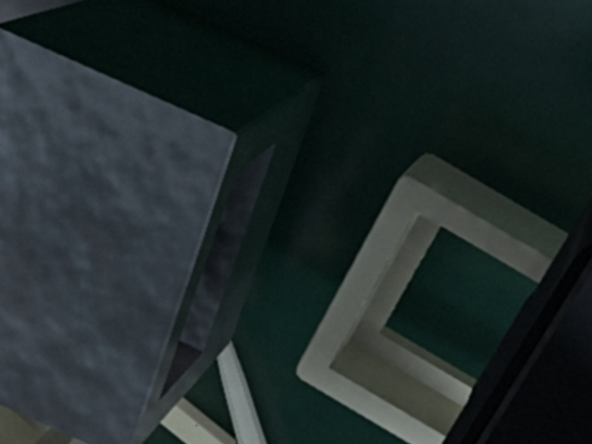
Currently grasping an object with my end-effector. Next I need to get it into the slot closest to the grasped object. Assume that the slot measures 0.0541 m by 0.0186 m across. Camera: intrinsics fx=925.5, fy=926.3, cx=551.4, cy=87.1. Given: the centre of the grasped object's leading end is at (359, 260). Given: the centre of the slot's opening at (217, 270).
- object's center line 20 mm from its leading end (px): (440, 308)
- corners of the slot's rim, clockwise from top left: (235, 173), (276, 141), (202, 352), (158, 401)
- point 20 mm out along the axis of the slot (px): (307, 310)
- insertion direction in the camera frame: [-0.91, -0.40, 0.01]
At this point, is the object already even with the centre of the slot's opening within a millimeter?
no
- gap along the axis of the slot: 24.5 mm
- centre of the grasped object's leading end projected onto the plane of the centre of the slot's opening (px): (253, 213)
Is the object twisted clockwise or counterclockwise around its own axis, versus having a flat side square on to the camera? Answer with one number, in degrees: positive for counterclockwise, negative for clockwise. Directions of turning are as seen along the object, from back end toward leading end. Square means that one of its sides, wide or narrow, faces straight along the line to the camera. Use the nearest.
28.8
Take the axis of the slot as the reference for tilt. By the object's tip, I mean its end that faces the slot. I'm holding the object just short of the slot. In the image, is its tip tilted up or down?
Up
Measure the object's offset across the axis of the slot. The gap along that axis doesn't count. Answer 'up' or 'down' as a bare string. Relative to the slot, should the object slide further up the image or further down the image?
down
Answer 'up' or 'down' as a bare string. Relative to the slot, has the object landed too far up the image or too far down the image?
up
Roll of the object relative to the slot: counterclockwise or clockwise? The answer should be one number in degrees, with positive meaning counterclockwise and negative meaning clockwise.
-2.7
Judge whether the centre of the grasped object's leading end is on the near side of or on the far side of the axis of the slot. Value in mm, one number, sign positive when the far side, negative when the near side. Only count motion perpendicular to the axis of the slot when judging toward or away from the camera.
4.2
